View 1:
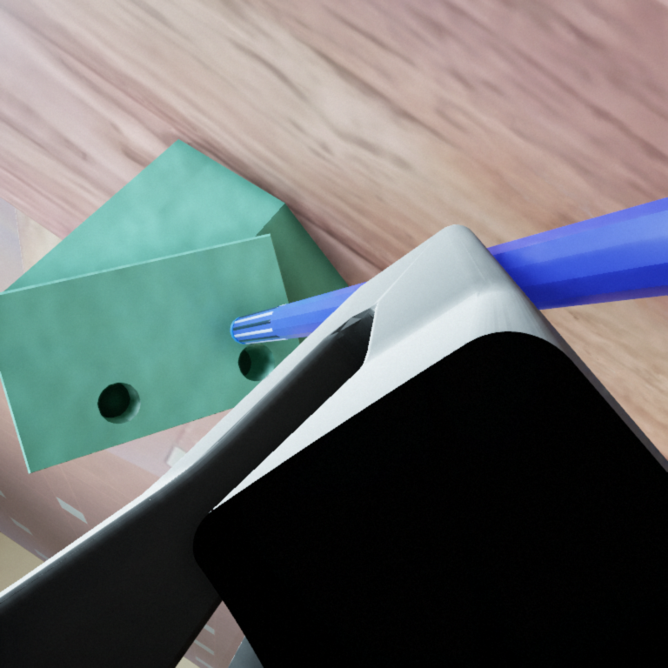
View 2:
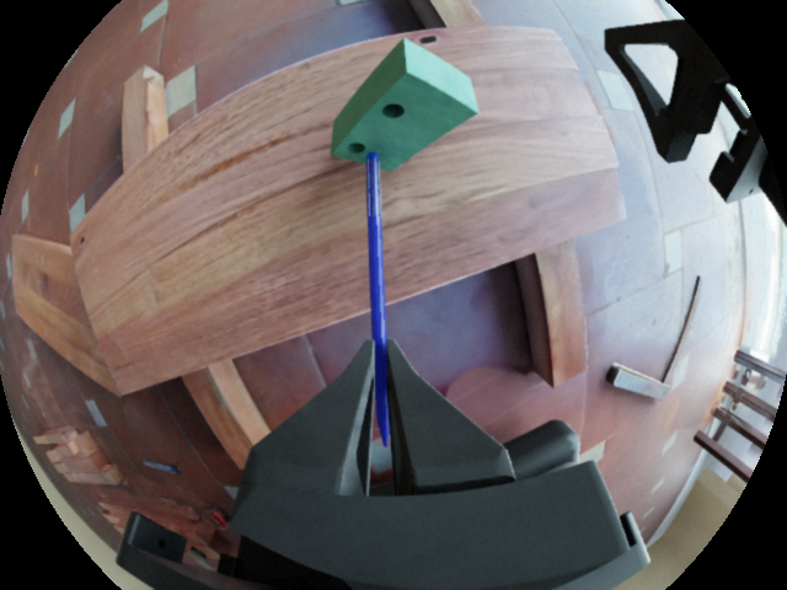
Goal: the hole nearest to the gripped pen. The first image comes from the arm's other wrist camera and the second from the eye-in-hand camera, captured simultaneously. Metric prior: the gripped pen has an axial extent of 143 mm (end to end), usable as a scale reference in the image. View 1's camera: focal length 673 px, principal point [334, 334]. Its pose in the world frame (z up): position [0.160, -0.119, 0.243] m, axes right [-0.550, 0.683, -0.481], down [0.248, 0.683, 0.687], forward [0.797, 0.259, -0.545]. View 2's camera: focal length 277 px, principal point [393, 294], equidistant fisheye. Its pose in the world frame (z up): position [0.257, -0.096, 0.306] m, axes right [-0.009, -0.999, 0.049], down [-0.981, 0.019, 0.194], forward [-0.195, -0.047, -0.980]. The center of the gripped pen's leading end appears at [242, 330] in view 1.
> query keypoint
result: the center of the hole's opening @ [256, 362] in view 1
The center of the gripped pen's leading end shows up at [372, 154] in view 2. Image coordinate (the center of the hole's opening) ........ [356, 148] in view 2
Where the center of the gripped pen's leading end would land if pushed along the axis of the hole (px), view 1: [239, 331]
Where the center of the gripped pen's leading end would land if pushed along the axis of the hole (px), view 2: [372, 150]

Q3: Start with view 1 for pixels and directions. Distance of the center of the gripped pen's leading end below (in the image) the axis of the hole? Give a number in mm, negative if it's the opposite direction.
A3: -8.1
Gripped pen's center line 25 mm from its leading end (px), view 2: [373, 195]

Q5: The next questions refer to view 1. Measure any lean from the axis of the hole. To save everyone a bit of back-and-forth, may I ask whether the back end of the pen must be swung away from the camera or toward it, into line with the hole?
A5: Away

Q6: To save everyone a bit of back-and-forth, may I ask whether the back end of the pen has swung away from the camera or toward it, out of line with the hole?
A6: Toward
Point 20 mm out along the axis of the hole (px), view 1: [283, 361]

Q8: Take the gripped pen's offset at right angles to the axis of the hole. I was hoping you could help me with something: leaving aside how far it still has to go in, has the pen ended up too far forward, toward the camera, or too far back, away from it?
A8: forward

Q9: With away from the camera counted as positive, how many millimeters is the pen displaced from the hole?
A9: -3.4 mm
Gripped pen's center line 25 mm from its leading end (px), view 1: [270, 325]

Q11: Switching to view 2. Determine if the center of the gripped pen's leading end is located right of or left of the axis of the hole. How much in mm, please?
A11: 8.5 mm right

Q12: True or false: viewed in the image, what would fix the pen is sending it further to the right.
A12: False
